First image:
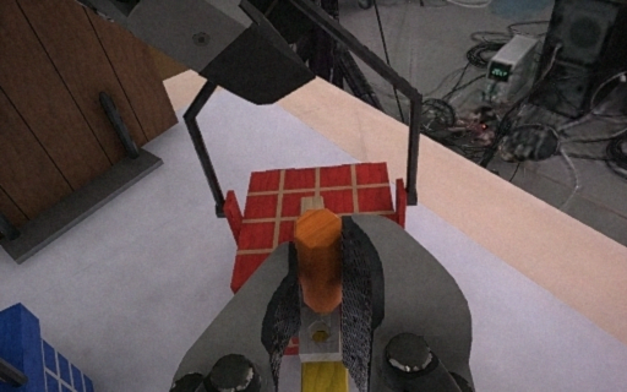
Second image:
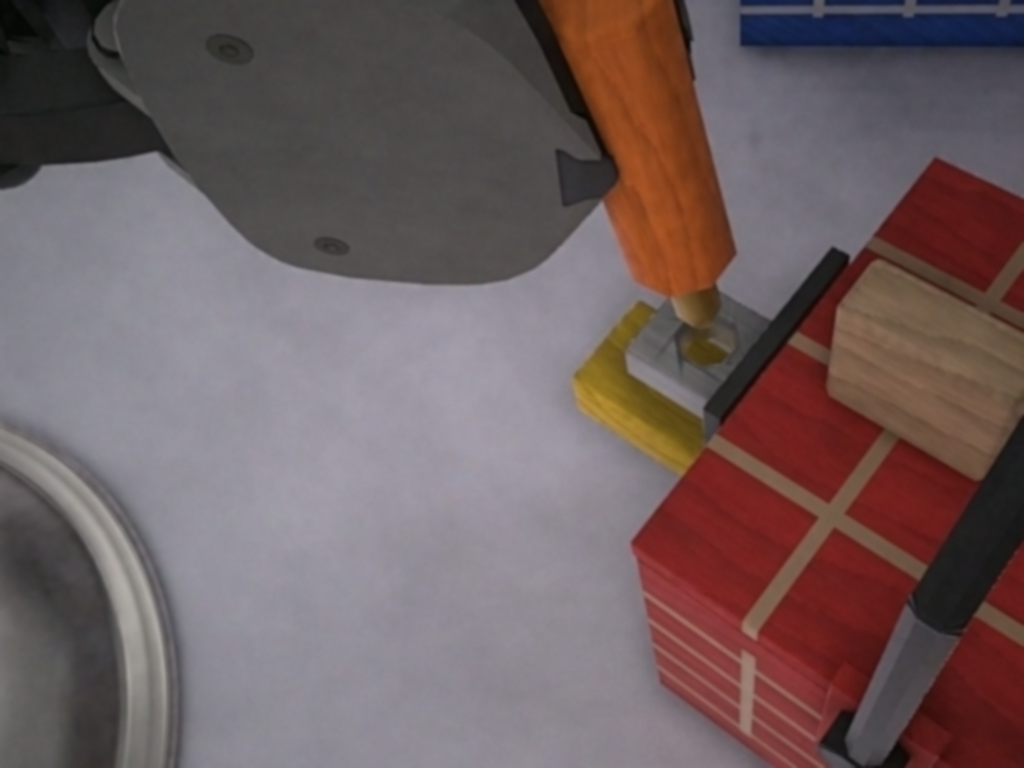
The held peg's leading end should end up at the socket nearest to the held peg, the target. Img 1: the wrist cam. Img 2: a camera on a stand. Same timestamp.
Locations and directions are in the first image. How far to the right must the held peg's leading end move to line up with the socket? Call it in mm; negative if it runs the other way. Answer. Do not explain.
-3.4

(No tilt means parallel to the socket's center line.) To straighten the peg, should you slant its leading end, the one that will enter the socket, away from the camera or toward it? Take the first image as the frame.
toward

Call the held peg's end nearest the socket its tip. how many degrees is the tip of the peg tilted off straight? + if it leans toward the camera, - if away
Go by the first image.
-8°

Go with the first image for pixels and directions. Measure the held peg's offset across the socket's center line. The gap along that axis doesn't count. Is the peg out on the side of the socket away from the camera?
Yes

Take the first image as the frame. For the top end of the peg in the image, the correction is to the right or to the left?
left

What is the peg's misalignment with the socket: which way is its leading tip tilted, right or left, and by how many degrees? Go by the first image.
Left, 2 degrees
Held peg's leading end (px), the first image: (324, 311)
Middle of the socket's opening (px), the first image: (319, 331)
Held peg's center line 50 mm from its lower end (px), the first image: (319, 243)
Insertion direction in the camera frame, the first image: [0.11, 0.71, 0.70]
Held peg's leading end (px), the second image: (703, 319)
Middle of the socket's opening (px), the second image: (706, 340)
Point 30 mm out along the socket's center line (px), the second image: (702, 217)
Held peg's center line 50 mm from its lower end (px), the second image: (618, 55)
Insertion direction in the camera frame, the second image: [0.15, 0.47, 0.87]
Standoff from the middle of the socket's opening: 11.8 mm
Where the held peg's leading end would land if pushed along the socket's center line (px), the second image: (704, 362)
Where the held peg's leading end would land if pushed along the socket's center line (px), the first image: (327, 327)
